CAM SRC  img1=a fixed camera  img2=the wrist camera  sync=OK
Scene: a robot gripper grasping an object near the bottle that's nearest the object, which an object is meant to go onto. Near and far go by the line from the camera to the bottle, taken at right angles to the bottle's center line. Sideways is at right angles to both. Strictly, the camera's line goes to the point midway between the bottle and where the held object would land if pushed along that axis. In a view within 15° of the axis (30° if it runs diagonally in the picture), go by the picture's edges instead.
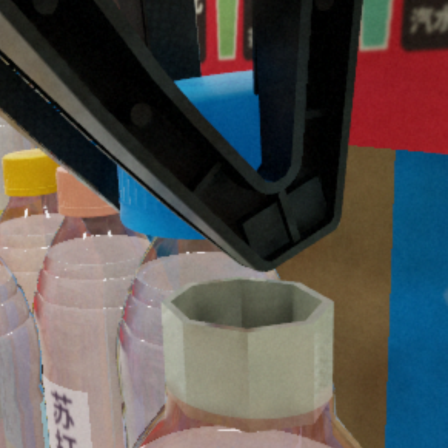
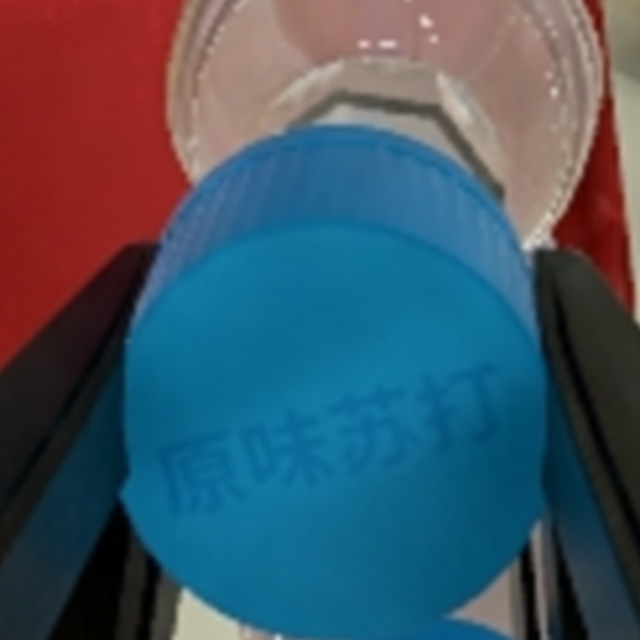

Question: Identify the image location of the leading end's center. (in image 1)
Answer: (221, 208)
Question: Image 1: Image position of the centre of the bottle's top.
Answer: (243, 301)
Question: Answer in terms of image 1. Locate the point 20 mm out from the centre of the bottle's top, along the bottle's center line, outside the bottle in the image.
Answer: (240, 180)
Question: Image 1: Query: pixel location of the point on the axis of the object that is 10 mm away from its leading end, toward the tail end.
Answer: (217, 146)
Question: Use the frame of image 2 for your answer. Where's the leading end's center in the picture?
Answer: (340, 311)
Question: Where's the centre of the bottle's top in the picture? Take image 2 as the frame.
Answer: (369, 222)
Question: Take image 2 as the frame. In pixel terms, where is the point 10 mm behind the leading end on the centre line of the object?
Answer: (336, 371)
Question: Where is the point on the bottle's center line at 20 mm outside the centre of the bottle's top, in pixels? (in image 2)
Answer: (361, 306)
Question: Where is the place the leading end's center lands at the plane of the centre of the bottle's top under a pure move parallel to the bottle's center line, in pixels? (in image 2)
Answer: (349, 246)
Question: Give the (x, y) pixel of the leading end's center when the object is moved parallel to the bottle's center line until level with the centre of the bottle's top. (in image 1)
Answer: (224, 300)
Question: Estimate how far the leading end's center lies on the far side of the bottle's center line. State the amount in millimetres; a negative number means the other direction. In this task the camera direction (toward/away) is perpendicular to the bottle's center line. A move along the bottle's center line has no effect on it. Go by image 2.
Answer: +2.5
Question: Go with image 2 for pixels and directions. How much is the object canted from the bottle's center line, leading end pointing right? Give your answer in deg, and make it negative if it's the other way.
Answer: -1.4
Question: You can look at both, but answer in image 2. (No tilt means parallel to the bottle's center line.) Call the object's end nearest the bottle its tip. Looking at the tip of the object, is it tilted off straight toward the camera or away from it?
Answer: Toward
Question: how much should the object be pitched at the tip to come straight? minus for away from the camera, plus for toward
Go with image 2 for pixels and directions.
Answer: -2.5°
